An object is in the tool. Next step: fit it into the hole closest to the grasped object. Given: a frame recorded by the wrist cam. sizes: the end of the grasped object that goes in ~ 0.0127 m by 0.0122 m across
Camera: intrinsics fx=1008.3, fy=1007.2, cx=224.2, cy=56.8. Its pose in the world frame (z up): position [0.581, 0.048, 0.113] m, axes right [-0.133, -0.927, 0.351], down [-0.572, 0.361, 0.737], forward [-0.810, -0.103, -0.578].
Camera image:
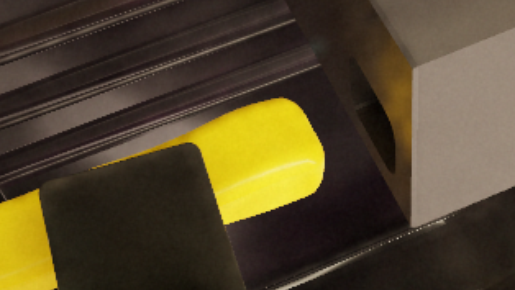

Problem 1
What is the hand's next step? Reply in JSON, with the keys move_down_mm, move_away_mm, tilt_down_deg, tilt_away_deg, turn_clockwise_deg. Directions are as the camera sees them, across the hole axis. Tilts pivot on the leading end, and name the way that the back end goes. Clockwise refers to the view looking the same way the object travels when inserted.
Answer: {"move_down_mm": 0.0, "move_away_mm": -2.8, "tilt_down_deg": 1, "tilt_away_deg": 4, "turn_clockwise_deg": -6}

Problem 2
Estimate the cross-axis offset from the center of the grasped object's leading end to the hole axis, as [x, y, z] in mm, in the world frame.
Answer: [2.4, 0.0, 1.3]

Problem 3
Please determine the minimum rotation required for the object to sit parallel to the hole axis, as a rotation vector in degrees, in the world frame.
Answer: [-1, 0, 4]

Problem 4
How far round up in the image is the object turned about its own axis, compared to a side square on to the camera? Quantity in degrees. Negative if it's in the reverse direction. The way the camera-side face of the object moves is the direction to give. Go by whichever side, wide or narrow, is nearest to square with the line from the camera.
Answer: 25.0

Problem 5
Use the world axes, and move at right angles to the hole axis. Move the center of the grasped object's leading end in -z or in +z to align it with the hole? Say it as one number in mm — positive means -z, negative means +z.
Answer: -1

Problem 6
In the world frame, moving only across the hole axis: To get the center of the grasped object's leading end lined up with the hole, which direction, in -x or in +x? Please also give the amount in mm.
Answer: +x, 2 mm
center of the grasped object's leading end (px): [314, 139]
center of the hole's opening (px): [372, 115]
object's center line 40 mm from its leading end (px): [40, 242]
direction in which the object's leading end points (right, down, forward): [0.93, -0.33, 0.16]
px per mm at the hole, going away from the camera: 1.6
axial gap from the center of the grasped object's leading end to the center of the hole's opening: 8 mm
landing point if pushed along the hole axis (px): [368, 117]
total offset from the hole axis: 3 mm
